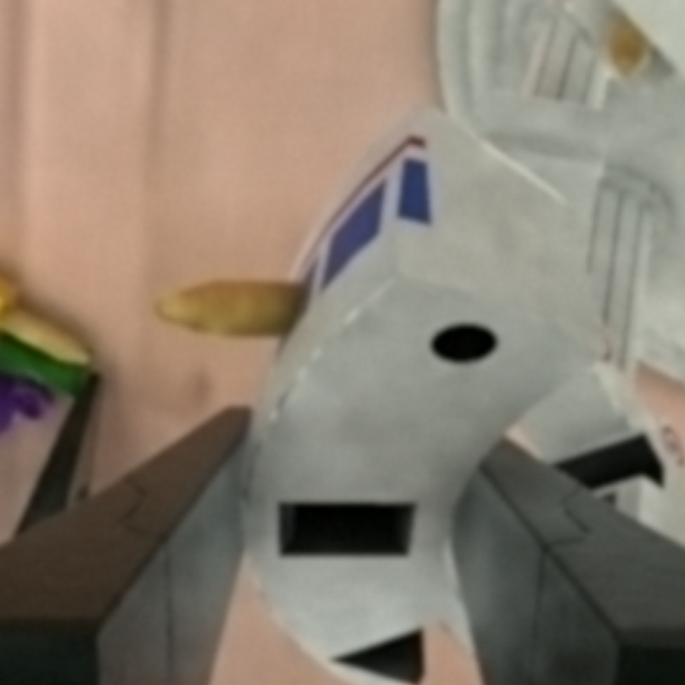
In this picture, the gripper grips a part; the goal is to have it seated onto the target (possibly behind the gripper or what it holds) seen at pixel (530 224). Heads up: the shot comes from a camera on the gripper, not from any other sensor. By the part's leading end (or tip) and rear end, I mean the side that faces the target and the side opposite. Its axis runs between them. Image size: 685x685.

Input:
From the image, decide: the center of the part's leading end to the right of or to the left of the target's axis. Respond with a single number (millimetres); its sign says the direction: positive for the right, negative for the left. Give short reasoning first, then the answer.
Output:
Leading end at [400, 364], target at [530, 224]
Gap along the axis ≈ 43.7 mm
Pushed straight on, it lands at [455, 215]
Its miss has a component of 74.8 px to the left
Scale that way ≈ 5.3 px/mm
Offset = 74.8 / 5.3 = 14.1 mm
Answer: -14.1
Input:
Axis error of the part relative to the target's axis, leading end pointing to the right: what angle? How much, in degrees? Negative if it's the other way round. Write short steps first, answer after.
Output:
Leading end at [400, 364]
20 mm back along its center line: [404, 483]
If it were straight, that would be at [365, 456]
The difference has a component of 44.2 px to the right
At about 7.09 px/mm, that's 44.2 / 7.09 = 6.2 mm
Its rear end leans asin(6.2 / 20) = 18° that way, so its leading end points to the left
Answer: -18
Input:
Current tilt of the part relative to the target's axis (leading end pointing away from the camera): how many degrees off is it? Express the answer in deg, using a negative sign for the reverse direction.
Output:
-12
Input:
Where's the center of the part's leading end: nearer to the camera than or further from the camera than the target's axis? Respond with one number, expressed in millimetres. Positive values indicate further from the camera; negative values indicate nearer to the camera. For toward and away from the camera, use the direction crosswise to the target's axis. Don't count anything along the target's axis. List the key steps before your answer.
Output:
Leading end at [400, 364], target at [530, 224]
Gap along the axis ≈ 43.7 mm
Pushed straight on, it lands at [455, 215]
Its miss has a component of 14.5 px further from the camera
Scale that way ≈ 4.38 px/mm
Offset = 14.5 / 4.38 = 3.3 mm
Answer: 3.3
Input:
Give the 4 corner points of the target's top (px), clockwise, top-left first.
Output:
[480, 139], [604, 162], [578, 306], [463, 282]
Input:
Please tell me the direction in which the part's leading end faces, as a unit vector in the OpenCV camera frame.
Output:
[-0.03, -0.64, 0.77]
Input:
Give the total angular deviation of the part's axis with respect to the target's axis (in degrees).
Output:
22
